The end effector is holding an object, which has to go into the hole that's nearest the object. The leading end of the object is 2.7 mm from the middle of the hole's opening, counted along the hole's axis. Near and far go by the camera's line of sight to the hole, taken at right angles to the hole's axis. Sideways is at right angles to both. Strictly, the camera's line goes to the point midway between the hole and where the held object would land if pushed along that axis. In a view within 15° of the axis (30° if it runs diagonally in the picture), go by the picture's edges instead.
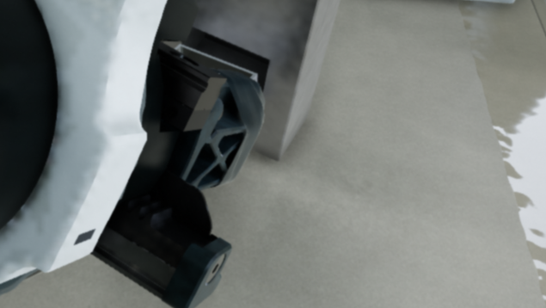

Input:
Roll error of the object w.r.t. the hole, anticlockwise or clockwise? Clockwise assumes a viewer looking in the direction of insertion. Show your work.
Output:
Across its leading end, its midline runs from (181, 62) to (257, 92)
Matched to the hole, that would run from (181, 57) to (256, 96)
So it's rolled about 7° anticlockwise
Answer: Anticlockwise
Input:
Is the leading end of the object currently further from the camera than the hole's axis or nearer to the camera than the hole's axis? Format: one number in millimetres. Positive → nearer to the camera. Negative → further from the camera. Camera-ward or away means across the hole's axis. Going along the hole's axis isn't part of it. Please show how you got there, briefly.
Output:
Leading end at (218, 77), hole at (223, 61)
Gap along the axis ≈ 2.7 mm
Pushed straight in, it lands at (222, 72)
Its miss has a component of 8.8 px further from the camera
Scale that way ≈ 2.19 px/mm
Offset = 8.8 / 2.19 = 4.0 mm
Answer: -4.0
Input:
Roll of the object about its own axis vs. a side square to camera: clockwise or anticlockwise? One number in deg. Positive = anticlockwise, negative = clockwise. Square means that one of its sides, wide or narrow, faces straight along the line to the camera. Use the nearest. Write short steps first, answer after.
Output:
Across its leading end, its midline runs from (181, 62) to (257, 92)
Square to the camera, that would run from (186, 44) to (249, 108)
So it's rolled about 35° anticlockwise
Answer: 35
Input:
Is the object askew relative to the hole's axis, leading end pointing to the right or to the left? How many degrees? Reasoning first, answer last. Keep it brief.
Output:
Leading end at (218, 77)
10 mm back along its center line: (200, 94)
If it were straight, that would be at (203, 94)
The difference has a component of 2.1 px to the left
At about 3.24 px/mm, that's 2.1 / 3.24 = 0.6 mm
Its rear end leans asin(0.6 / 10) = 3° that way, so its leading end points to the right
Answer: Right, 3°
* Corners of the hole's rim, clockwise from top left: (183, 22), (269, 59), (261, 98), (180, 62)
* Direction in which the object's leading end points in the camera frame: [0.47, -0.58, 0.66]
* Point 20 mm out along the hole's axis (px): (192, 96)
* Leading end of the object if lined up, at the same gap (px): (219, 66)
